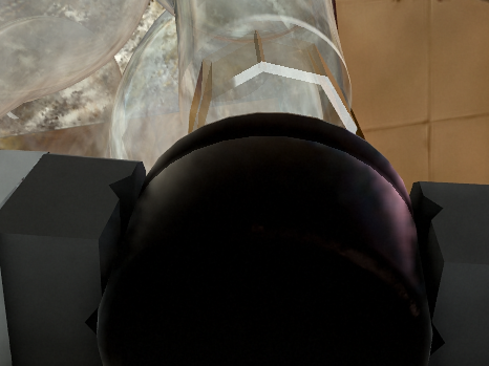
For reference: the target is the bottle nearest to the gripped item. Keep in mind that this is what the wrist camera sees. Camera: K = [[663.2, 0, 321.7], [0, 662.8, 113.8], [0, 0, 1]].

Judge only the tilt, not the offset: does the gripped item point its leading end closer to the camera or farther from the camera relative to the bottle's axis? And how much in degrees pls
5° closer
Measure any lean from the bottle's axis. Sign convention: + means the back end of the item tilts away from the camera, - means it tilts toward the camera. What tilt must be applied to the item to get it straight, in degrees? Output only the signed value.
-5
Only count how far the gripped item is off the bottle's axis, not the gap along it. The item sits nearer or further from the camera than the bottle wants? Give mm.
Nearer, 2.4 mm.
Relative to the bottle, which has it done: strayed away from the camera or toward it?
toward
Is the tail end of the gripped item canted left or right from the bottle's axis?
Left
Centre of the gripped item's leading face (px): [276, 226]
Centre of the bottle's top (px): [272, 140]
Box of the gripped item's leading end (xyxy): [137, 110, 412, 319]
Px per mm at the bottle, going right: 7.0
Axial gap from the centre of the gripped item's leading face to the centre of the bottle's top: 23.9 mm
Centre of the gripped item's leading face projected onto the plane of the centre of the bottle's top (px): [261, 127]
